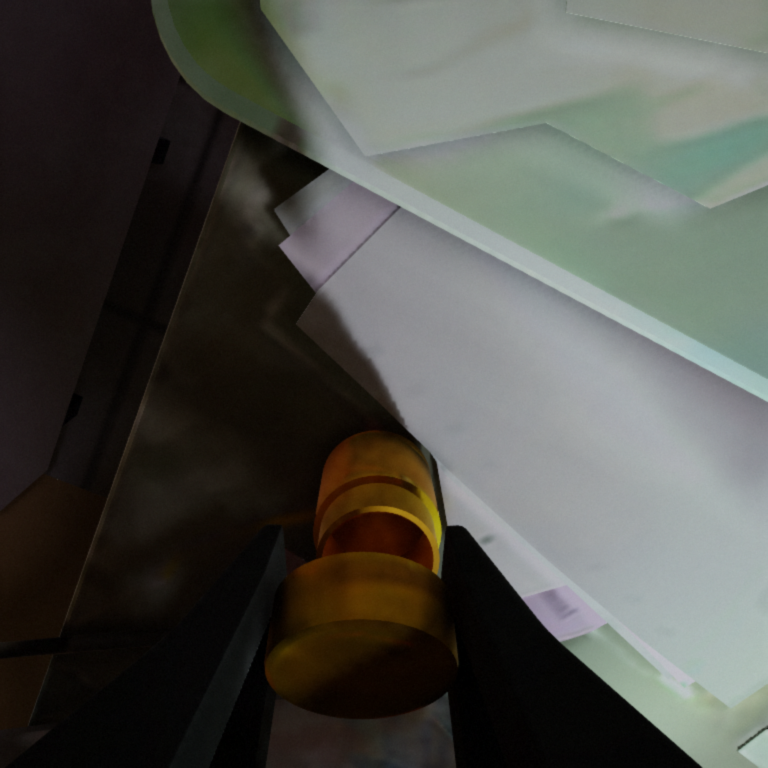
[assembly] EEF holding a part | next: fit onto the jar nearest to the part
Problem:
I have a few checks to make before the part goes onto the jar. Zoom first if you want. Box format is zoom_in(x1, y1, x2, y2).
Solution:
zoom_in(150, 398, 520, 768)
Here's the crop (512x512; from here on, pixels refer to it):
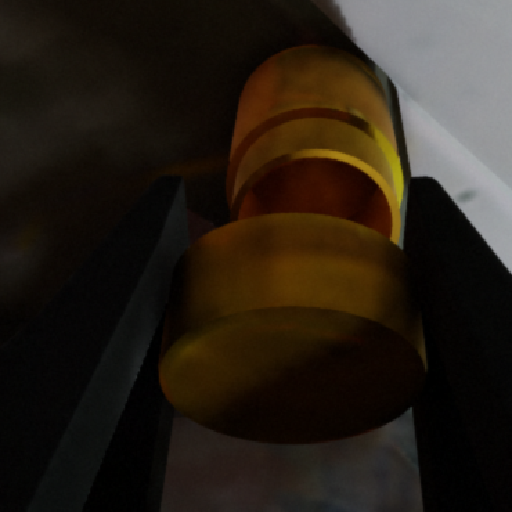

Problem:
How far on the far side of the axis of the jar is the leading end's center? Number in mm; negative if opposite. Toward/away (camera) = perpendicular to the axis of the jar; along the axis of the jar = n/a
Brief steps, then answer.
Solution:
Leading end at (294, 290), jar at (315, 225)
Gap along the axis ≈ 22.7 mm
Pushed straight on, it lands at (296, 186)
Its miss has a component of 39.1 px toward the camera
Scale that way ≈ 6.16 px/mm
Offset = 39.1 / 6.16 = 6.3 mm
Final answer: -6.3

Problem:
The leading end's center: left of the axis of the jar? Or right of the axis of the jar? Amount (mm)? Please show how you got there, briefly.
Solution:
Leading end at (294, 290), jar at (315, 225)
Gap along the axis ≈ 22.7 mm
Pushed straight on, it lands at (296, 186)
Its miss has a component of 18.7 px left
Scale that way ≈ 7.05 px/mm
Offset = 18.7 / 7.05 = 2.7 mm
Final answer: 2.7 mm left

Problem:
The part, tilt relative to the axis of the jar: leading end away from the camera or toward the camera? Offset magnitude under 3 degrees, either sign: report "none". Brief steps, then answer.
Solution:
Leading end at (294, 290)
10 mm back along its center line: (293, 374)
If it were straight, that would be at (293, 352)
The difference has a component of 25.9 px away from the camera
At about 7.76 px/mm, that's 25.9 / 7.76 = 3.3 mm
Its tail end leans asin(3.3 / 10) = 19° that way, so its leading end points toward the camera
Final answer: toward
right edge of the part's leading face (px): (417, 290)
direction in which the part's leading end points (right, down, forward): [-0.01, -0.60, 0.80]
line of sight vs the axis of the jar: 34 degrees
